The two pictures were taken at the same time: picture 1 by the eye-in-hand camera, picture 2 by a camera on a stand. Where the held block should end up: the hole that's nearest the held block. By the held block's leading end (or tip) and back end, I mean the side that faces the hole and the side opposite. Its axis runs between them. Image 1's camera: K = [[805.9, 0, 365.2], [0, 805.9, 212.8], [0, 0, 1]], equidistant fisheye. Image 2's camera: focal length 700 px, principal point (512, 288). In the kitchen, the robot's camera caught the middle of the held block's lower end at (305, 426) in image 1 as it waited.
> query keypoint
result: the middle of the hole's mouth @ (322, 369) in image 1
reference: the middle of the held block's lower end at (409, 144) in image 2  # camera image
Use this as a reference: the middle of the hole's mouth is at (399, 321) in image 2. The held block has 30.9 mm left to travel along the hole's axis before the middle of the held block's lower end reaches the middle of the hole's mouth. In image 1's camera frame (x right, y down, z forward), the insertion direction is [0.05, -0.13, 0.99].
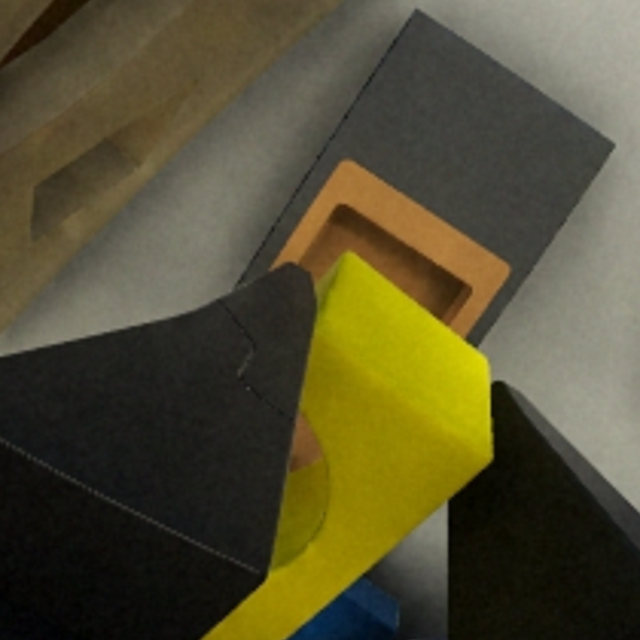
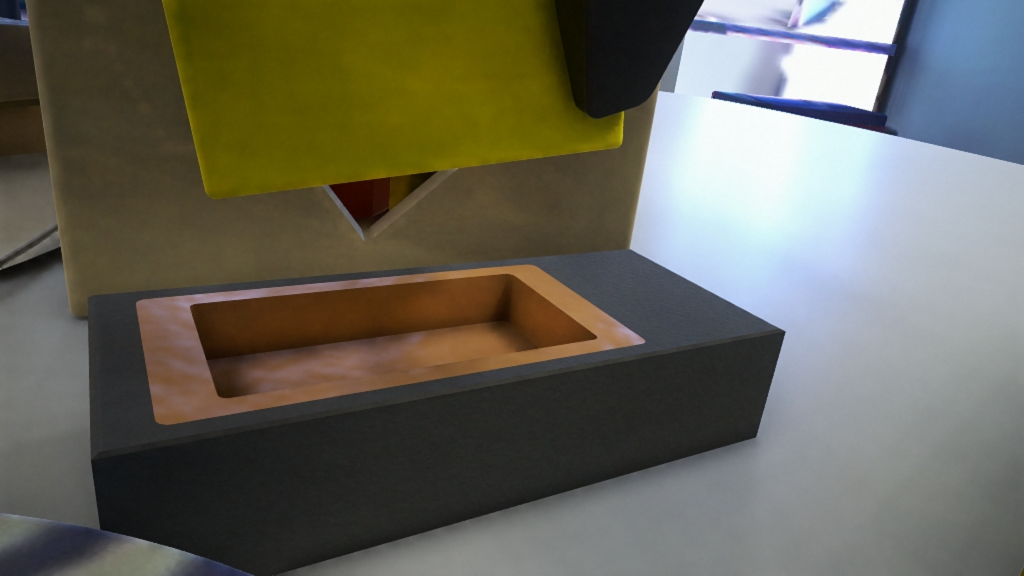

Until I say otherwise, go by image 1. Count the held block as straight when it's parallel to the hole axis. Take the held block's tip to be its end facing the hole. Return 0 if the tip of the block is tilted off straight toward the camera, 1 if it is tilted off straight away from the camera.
0
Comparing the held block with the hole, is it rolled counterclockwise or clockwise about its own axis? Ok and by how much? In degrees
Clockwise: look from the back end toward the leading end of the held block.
6° clockwise
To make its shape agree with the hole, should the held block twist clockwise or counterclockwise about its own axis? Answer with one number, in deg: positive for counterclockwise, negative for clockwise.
6
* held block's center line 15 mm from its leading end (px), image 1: (291, 476)
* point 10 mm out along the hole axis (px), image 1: (317, 385)
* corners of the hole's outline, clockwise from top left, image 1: (339, 199), (475, 288), (308, 518), (183, 439)
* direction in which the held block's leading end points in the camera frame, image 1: [0.09, -0.28, 0.96]
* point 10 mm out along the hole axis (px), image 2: (401, 268)
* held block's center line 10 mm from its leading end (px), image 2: (405, 79)
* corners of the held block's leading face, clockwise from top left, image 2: (200, 139), (543, 105), (625, 149), (207, 203)
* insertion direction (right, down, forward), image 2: [-0.11, 0.92, 0.37]
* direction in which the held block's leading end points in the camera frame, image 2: [0.00, 0.88, 0.48]
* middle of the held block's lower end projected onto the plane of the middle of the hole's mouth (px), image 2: (399, 322)
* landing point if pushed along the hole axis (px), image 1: (323, 369)
